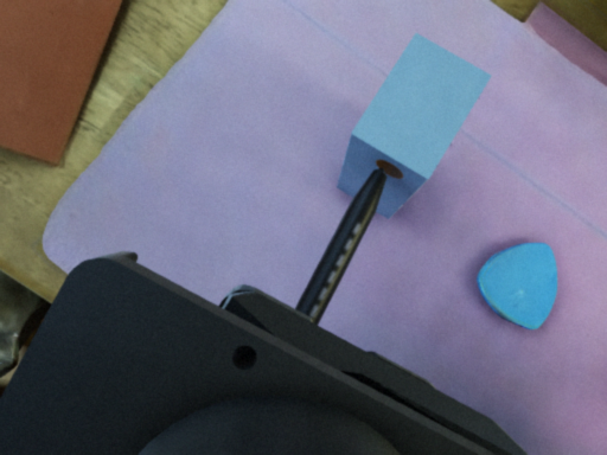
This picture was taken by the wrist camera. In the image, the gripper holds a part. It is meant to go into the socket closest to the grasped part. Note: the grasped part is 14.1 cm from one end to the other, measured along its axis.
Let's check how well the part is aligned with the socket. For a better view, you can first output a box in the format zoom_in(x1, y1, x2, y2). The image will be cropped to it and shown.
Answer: zoom_in(280, 110, 430, 260)
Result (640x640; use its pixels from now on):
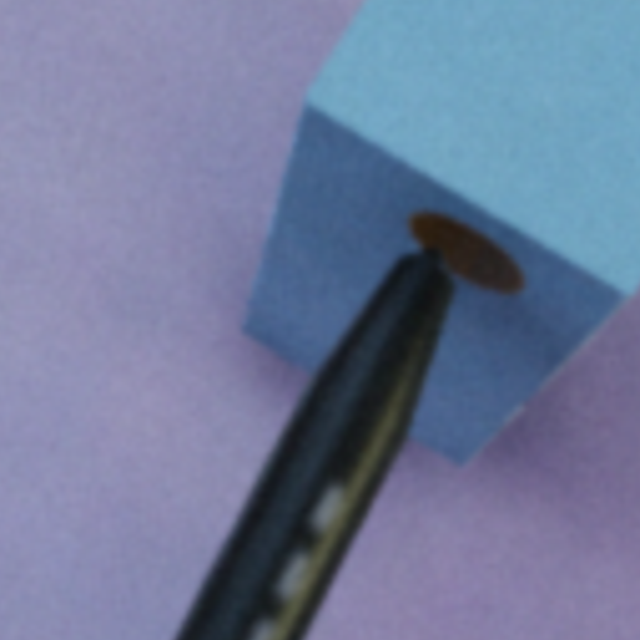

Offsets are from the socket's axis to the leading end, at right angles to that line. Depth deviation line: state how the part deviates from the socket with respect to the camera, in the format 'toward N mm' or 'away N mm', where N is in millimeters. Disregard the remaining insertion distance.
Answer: toward 2.1 mm

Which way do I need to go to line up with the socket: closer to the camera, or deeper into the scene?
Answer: Deeper into the scene.

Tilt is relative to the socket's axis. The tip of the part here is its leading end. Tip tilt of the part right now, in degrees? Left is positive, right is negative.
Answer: +4.5°

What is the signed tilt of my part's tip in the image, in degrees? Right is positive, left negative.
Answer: -4.5°

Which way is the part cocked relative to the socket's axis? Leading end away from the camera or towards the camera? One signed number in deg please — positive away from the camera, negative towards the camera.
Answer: -3.2

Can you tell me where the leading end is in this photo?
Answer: (440, 246)

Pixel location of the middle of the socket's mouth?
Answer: (465, 253)

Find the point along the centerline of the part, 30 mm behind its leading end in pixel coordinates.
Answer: (289, 538)

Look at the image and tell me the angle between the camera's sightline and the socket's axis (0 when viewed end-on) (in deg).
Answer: 70.8 degrees

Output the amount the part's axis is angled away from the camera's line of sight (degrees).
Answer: 74.2 degrees

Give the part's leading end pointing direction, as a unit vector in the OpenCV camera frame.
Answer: [0.46, -0.88, 0.09]

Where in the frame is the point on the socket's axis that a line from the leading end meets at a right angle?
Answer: (457, 265)

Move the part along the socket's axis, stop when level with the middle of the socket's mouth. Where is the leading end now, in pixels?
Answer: (448, 233)
